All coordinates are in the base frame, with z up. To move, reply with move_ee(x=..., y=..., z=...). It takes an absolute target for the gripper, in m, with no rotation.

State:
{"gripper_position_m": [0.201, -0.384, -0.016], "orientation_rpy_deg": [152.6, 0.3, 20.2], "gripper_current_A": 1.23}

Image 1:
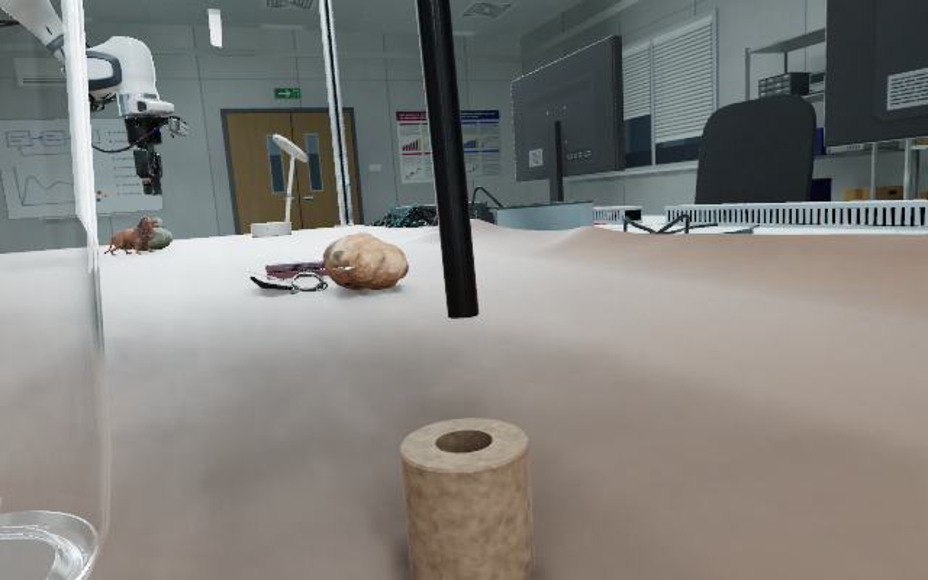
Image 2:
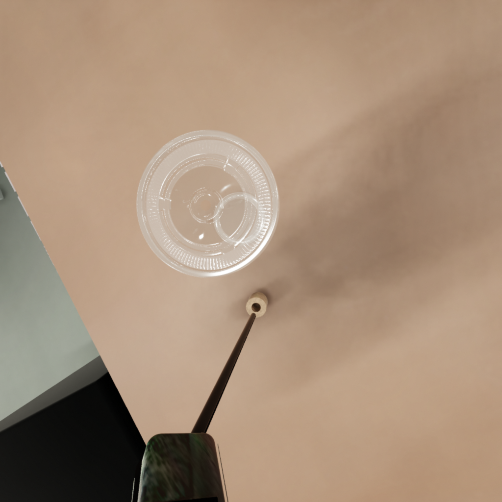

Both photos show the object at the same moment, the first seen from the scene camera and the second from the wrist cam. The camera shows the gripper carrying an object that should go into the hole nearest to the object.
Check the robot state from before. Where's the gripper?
[0.201, -0.384, -0.016]

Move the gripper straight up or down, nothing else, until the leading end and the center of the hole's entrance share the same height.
move_ee(x=0.201, y=-0.384, z=-0.041)

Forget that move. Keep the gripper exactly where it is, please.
move_ee(x=0.201, y=-0.384, z=-0.016)
